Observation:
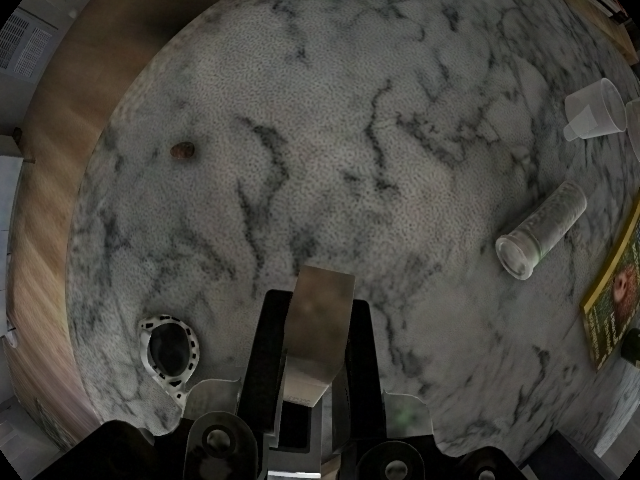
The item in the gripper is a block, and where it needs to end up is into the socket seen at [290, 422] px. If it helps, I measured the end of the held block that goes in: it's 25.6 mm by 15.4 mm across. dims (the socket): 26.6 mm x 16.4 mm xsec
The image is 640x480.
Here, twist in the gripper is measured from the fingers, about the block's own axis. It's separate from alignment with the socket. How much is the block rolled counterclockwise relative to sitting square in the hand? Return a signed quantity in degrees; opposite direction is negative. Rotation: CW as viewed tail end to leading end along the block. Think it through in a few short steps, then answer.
Across its leading end, its midline runs from (288, 377) to (318, 383)
Square in the fingers, that would run from (288, 378) to (318, 381)
So it's rolled about 8° clockwise
Final answer: -8

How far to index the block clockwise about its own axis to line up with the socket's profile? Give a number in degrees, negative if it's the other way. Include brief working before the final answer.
Across its leading end, its midline runs from (288, 377) to (318, 383)
Matched to the socket, that would run from (288, 379) to (318, 381)
So it's rolled about 9° clockwise
Final answer: -9

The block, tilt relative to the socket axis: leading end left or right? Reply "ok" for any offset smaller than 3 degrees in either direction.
ok

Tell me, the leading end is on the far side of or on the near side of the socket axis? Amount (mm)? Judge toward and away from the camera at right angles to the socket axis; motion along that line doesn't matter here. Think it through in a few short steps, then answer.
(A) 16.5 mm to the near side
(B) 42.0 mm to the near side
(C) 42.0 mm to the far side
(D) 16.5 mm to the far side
Leading end at (303, 380), socket at (290, 422)
Gap along the axis ≈ 14.7 mm
Pushed straight in, it lands at (304, 391)
Its miss has a component of 28.7 px to the far side
Scale that way ≈ 1.74 px/mm
Offset = 28.7 / 1.74 = 16.5 mm
Final answer: D

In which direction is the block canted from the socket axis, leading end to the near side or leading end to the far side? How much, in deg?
13 degrees to the far side

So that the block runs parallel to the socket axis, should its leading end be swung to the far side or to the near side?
near side

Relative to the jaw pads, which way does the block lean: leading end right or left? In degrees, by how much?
2 degrees right

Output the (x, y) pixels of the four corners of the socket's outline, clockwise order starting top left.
(277, 398), (308, 400), (306, 448), (271, 445)

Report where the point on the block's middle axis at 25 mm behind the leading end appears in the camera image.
(304, 367)

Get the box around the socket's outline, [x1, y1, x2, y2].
[271, 398, 308, 448]

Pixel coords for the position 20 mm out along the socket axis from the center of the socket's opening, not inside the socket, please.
(286, 411)

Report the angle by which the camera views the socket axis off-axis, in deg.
16

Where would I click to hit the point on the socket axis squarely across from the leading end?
(288, 414)
